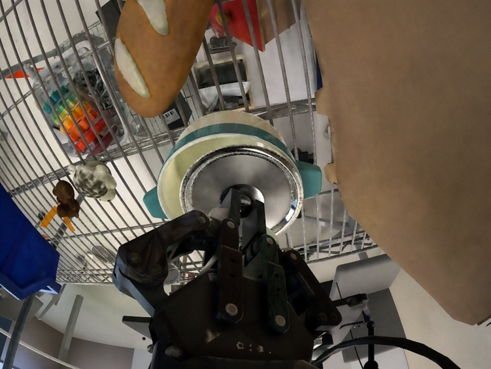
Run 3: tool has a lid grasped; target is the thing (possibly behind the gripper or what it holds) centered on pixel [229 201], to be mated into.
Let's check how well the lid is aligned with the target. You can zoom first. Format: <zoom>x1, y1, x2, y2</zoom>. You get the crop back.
<zoom>90, 40, 370, 320</zoom>
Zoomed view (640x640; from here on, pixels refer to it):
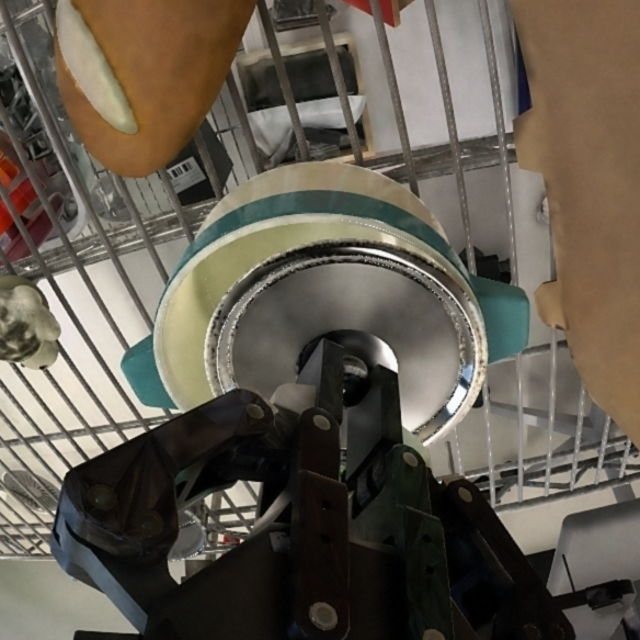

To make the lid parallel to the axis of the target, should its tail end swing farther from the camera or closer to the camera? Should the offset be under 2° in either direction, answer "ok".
farther

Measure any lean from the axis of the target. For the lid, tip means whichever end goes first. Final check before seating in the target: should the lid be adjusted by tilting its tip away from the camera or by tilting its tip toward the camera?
It should be adjusted by tilting its tip 5° toward the camera.

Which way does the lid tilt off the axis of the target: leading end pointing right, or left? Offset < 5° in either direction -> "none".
none

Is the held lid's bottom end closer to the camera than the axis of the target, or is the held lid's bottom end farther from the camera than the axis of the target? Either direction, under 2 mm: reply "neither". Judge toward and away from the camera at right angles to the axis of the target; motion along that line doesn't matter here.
closer

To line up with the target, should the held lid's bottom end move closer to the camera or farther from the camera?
farther

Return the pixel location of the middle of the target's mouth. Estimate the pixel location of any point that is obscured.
(319, 368)

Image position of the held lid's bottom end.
(346, 364)

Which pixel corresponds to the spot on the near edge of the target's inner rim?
(316, 221)

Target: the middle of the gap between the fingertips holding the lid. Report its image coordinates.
(346, 375)

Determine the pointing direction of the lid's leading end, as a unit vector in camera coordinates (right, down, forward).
[-0.02, -0.55, 0.84]

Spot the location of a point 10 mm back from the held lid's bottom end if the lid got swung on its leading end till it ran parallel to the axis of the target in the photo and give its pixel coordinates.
(346, 384)

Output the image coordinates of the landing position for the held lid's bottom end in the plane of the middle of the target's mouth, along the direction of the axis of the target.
(345, 351)
